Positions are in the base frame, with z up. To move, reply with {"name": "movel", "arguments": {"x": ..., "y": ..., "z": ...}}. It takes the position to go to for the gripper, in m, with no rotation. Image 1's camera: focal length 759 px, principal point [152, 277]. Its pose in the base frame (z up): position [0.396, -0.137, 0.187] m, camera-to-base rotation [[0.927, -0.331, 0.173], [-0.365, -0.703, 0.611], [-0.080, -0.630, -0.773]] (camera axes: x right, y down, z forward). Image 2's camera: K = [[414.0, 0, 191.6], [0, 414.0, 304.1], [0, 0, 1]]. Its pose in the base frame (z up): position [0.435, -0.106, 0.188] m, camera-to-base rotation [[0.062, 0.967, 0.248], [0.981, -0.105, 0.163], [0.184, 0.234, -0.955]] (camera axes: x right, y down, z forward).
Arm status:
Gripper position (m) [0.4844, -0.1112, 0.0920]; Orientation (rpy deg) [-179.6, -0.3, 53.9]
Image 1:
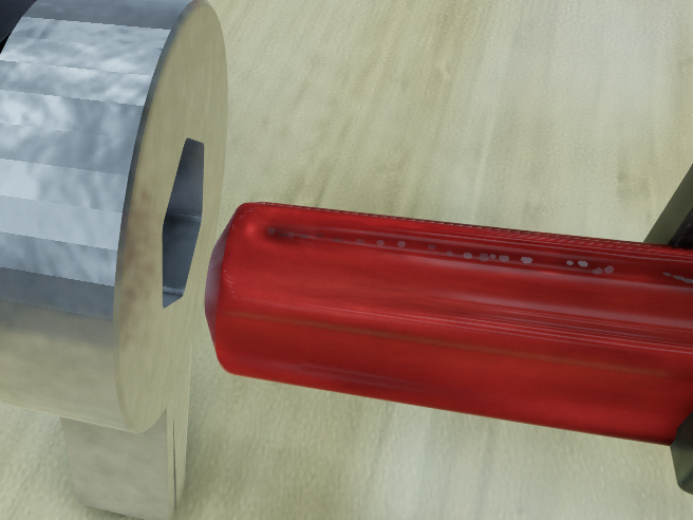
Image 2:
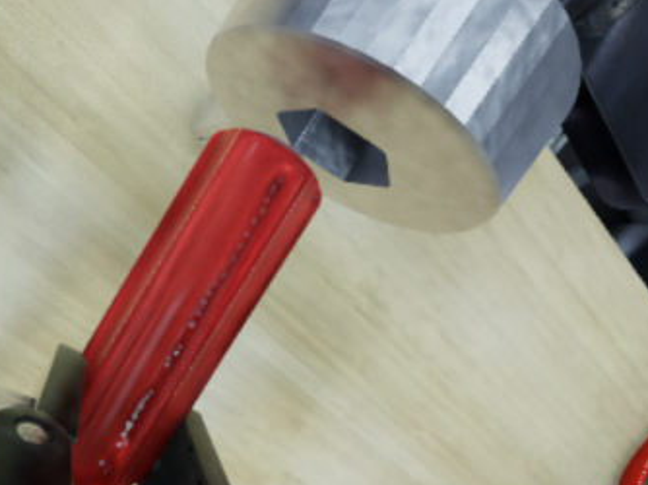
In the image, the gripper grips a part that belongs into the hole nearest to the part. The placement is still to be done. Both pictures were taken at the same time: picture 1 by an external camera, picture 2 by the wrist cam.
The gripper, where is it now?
[0.4844, -0.1112, 0.0920]
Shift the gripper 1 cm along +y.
{"name": "movel", "arguments": {"x": 0.4844, "y": -0.1012, "z": 0.0920}}
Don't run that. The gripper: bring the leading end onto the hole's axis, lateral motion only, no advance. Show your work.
Now at [0.4844, -0.1112, 0.0920]
Move by [0.0064, 0.0084, 0.0005]
x: 0.4844 + 0.0064 = 0.4908
y: -0.1112 + 0.0084 = -0.1028
z: 0.0920 + 0.0005 = 0.0925
=> {"name": "movel", "arguments": {"x": 0.4908, "y": -0.1028, "z": 0.0925}}
